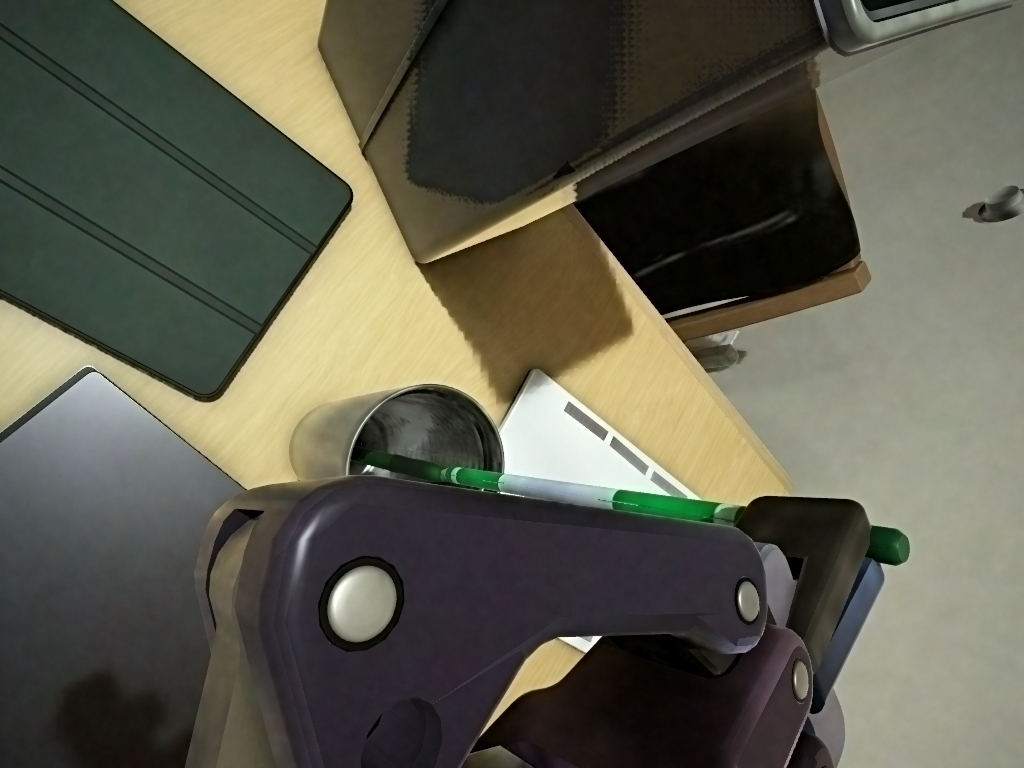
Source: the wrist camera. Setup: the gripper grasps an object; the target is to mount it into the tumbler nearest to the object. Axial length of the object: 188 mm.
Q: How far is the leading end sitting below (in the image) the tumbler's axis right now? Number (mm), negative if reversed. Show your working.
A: Leading end at [440, 472], tumbler at [431, 469]
Gap along the axis ≈ 2.2 mm
Pushed straight in, it lands at [438, 472]
Its miss has a component of 1.3 px down in the image
Scale that way ≈ 2.17 px/mm
Offset = 1.3 / 2.17 = 0.6 mm
Answer: 0.6
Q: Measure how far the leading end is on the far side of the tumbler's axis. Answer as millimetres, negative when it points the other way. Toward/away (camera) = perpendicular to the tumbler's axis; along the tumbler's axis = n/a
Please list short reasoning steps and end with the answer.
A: Leading end at [440, 472], tumbler at [431, 469]
Gap along the axis ≈ 2.2 mm
Pushed straight in, it lands at [438, 472]
Its miss has a component of 7.8 px away from the camera
Scale that way ≈ 1.96 px/mm
Offset = 7.8 / 1.96 = 4.0 mm
Answer: 4.0
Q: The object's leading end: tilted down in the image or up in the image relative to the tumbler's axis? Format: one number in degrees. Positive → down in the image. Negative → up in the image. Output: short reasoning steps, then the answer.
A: Leading end at [440, 472]
50 mm back along its center line: [497, 481]
If it were straight, that would be at [491, 485]
The difference has a component of 4.4 px up in the image
At about 2.61 px/mm, that's 4.4 / 2.61 = 1.7 mm
Its tail end leans asin(1.7 / 50) = 2° that way, so its leading end points down in the image
Answer: 2
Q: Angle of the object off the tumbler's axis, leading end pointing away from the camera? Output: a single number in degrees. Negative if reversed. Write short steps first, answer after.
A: Leading end at [440, 472]
50 mm back along its center line: [497, 481]
If it were straight, that would be at [491, 485]
The difference has a component of 4.7 px away from the camera
At about 2.23 px/mm, that's 4.7 / 2.23 = 2.1 mm
Its tail end leans asin(2.1 / 50) = 2° that way, so its leading end points towards the camera
Answer: -2
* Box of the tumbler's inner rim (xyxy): [349, 387, 501, 552]
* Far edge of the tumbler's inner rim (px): [500, 485]
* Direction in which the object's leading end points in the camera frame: [-0.55, 0.06, 0.83]
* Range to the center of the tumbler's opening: 25.8 cm
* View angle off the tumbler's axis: 23 degrees
